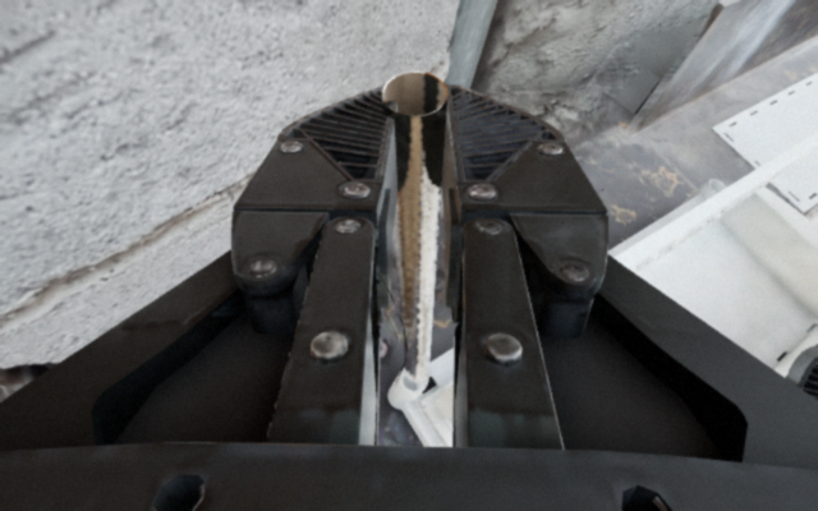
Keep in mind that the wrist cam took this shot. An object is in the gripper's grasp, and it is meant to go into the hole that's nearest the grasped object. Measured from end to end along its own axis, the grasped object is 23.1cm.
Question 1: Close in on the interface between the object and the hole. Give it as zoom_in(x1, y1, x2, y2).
zoom_in(360, 320, 490, 450)
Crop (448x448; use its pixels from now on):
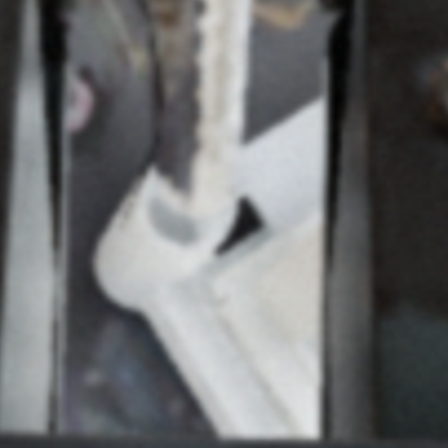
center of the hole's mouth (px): (186, 202)
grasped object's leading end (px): (197, 177)
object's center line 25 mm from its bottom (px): (197, 138)
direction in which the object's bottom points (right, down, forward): [0.02, 0.50, 0.87]
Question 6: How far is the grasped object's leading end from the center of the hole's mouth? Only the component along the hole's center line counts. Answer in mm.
Can't tell exactly at this size: probably 0 to 15 mm. A closer look would help.
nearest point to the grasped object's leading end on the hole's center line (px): (195, 190)
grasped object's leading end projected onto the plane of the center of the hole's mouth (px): (187, 190)
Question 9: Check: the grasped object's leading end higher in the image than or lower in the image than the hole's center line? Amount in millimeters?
2 mm higher
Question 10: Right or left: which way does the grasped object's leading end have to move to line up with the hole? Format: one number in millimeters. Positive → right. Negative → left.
0
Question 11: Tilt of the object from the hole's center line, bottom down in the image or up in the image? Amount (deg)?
0°
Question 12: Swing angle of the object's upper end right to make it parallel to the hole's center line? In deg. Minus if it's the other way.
12
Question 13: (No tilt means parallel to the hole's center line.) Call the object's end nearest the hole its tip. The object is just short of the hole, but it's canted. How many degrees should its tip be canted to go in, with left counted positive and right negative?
+12°
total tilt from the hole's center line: 12°
